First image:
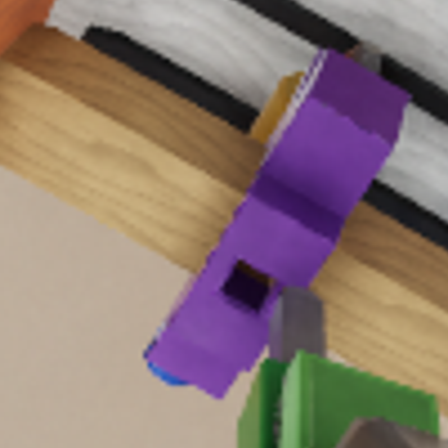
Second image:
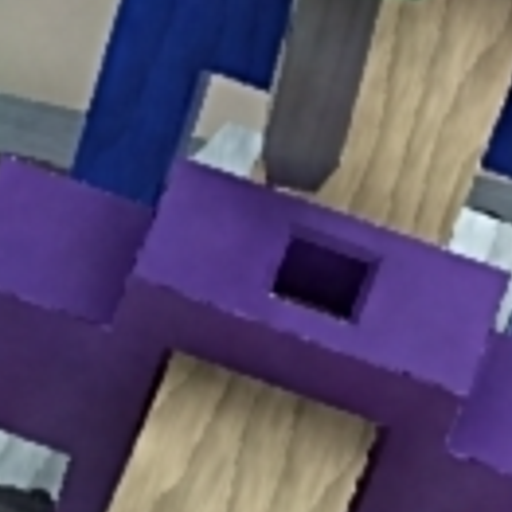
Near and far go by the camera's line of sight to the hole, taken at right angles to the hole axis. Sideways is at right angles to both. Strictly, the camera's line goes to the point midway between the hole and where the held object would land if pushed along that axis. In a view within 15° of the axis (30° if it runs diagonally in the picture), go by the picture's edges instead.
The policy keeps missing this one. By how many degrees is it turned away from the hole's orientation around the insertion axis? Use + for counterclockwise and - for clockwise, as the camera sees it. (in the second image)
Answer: 10.6°

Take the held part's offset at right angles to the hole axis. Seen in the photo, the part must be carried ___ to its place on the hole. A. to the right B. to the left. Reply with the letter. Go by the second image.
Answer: A

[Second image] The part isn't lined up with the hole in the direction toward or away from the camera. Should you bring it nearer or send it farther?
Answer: Nearer

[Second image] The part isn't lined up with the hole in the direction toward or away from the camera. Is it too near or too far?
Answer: Too far

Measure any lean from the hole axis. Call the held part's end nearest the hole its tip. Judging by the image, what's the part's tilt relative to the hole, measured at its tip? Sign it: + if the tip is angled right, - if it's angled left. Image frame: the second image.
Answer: 4.6°

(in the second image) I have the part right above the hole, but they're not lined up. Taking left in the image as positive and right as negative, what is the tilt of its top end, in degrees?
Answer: 4.6°

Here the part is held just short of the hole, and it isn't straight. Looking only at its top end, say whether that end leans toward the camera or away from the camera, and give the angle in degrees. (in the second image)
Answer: Away from the camera, 10.7°

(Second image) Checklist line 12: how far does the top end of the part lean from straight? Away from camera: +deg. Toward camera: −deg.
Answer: 10.7°

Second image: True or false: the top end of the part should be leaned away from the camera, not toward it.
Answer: False
